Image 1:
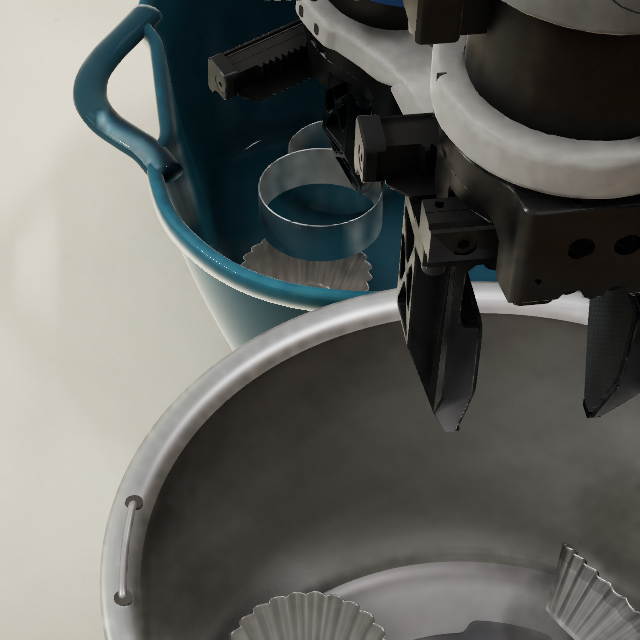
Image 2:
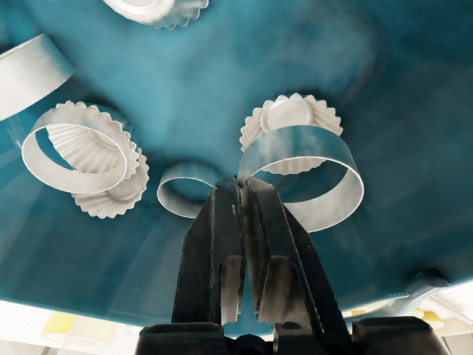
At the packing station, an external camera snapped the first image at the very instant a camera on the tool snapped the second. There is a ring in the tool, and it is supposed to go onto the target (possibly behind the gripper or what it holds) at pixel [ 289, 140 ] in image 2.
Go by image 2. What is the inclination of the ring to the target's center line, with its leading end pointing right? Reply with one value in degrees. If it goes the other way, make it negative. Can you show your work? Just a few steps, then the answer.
Leading end at [293, 170]
10 mm back along its center line: [296, 187]
If it were straight, that would be at [295, 187]
The difference has a component of 0.4 px right
At about 2.51 px/mm, that's 0.4 / 2.51 = 0.2 mm
Its tail end leans asin(0.2 / 10) = 1° that way, so its leading end points left
=> -1
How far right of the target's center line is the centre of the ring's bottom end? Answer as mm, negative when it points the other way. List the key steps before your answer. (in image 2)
Leading end at [293, 170], target at [289, 140]
Gap along the axis ≈ 29.7 mm
Pushed straight on, it lands at [287, 129]
Its miss has a component of 0.6 px left
Scale that way ≈ 1.95 px/mm
Offset = 0.6 / 1.95 = 0.3 mm
=> -0.3
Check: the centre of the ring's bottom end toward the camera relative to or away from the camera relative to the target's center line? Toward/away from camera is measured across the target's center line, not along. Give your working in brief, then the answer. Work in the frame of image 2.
Image 2: leading end at [293, 170], target at [289, 140]
Image 1: leading end at [320, 221], target at [305, 271]
Let g be the gap along the axis, d the offset away from image 2's camera, and s the offset to the right in image 2
s ≈ -0.3 mm
In image 2 it looks 12.9 mm out along the axis: 0.63 g + 0.78 d = 12.9
In image 1 it looks 6.0 mm across the axis (right is positive): -0.77 d - 0.63 s = 6.0
Solving: g = 29.8 mm, d = -7.5 mm
=> Toward
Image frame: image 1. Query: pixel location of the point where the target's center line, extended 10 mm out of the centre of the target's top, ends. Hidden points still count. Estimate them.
[305, 252]
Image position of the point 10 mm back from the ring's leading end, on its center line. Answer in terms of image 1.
[320, 201]
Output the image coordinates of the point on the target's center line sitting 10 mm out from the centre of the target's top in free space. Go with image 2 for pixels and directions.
[291, 153]
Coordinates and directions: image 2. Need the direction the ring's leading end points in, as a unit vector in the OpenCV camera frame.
[0.04, -0.73, 0.69]
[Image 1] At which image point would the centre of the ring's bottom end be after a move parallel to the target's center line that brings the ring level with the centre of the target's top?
[320, 279]
